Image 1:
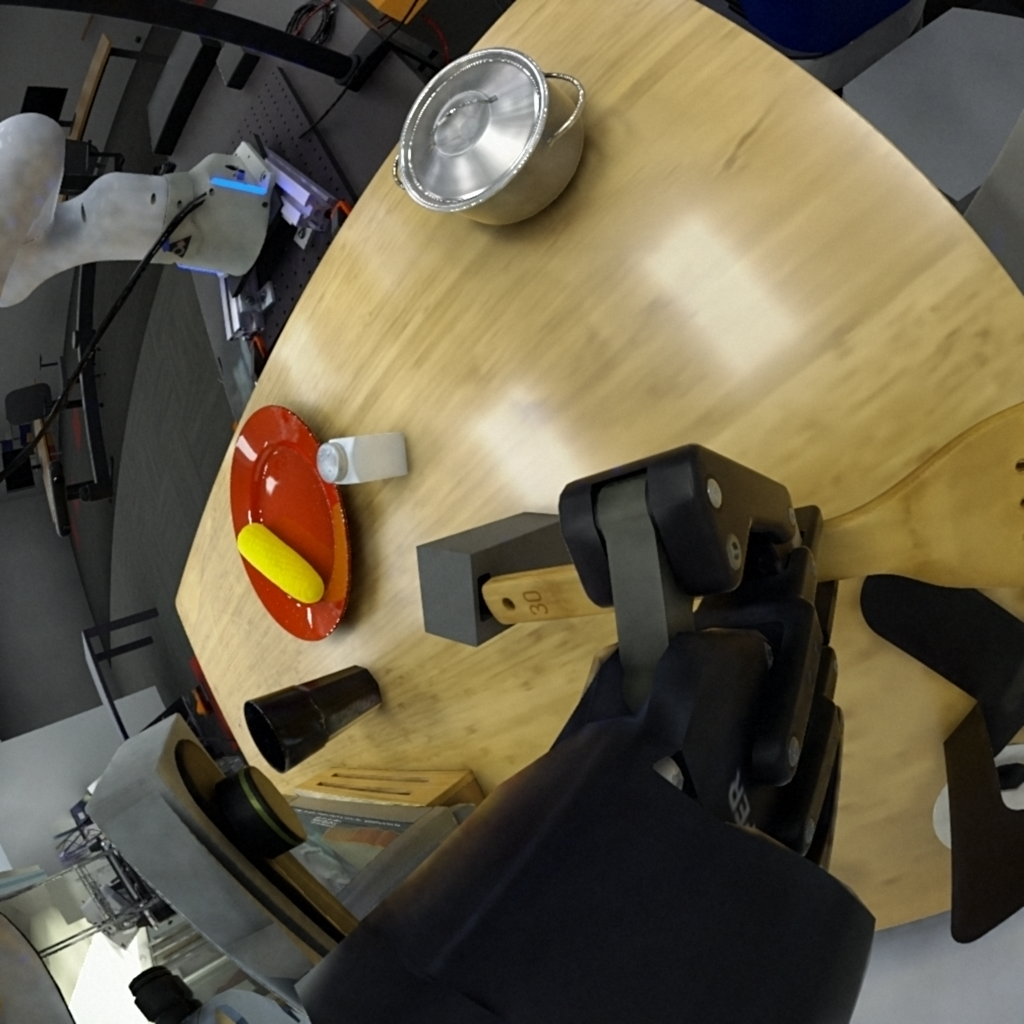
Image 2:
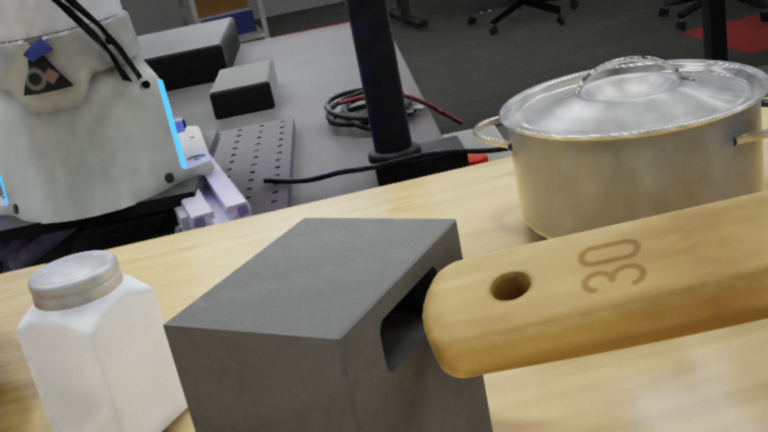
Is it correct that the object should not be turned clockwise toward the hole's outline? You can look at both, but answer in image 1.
No
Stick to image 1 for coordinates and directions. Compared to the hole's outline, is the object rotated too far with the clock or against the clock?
against
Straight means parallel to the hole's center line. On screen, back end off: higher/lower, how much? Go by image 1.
Higher, 13°
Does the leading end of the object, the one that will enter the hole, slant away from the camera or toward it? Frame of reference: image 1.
away
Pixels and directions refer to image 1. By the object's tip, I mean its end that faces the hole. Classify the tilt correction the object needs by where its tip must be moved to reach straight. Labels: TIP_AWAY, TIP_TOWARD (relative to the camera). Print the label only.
TIP_TOWARD
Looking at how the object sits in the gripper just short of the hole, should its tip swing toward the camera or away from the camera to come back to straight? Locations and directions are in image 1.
Its tip should swing 14° toward the camera.
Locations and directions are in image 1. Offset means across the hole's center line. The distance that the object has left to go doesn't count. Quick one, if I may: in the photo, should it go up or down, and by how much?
Up, 1.6 mm
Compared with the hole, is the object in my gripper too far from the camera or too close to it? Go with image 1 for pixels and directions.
It's too far from the camera.
